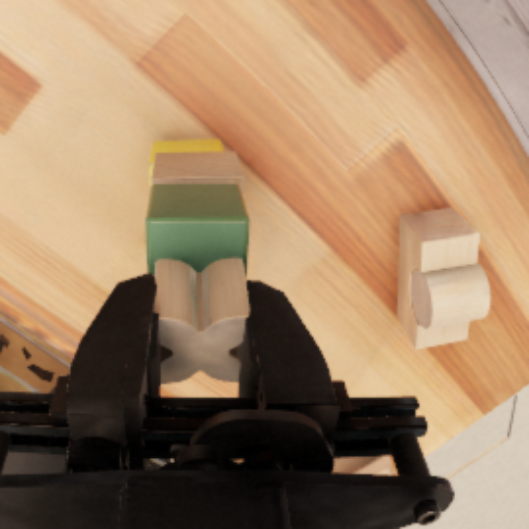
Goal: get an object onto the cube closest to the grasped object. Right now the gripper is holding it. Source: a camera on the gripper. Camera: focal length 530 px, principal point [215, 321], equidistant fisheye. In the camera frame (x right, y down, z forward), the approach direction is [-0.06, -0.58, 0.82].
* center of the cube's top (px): [197, 265]
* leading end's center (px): [198, 291]
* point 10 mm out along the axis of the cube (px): [198, 283]
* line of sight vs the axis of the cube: 29 degrees
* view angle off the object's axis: 40 degrees
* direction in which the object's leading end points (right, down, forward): [-0.04, -0.68, 0.73]
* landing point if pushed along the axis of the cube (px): [198, 286]
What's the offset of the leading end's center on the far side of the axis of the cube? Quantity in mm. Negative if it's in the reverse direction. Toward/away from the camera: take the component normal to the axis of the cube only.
7.2
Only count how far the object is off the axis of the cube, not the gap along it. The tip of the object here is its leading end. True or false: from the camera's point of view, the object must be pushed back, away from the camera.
False
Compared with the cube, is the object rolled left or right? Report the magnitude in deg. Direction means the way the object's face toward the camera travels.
left, 1 degree
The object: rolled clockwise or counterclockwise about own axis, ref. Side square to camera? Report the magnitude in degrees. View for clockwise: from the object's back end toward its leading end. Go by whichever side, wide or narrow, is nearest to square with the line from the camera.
clockwise, 1 degree
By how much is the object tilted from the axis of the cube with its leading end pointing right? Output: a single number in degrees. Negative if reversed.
1
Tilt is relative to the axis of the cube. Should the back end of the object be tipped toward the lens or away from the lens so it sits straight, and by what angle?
Toward the lens, 8°
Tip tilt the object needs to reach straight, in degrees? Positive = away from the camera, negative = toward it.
+8°
